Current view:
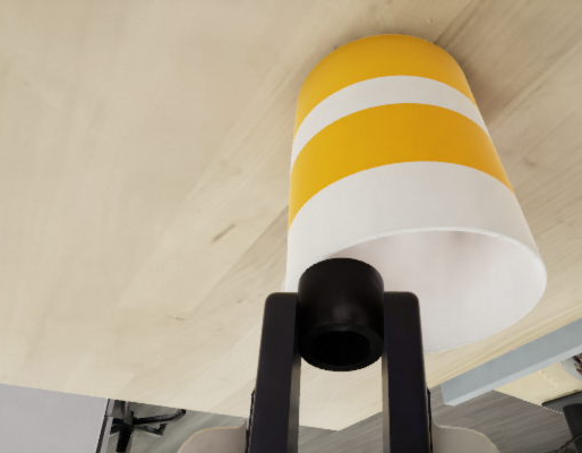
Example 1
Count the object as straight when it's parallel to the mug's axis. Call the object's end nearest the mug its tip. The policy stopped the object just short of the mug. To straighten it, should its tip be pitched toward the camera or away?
Its tip should be pitched toward the camera.

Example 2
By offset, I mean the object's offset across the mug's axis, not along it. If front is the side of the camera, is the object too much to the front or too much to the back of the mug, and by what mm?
Too much to the front, 23.9 mm.

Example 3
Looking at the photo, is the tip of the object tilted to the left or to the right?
To the right.

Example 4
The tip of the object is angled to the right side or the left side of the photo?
It is angled to the right side.

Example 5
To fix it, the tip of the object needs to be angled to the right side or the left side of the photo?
It needs to be angled to the left side.

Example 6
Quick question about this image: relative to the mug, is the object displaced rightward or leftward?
It's displaced leftward.

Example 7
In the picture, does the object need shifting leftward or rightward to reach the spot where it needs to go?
It needs shifting rightward.
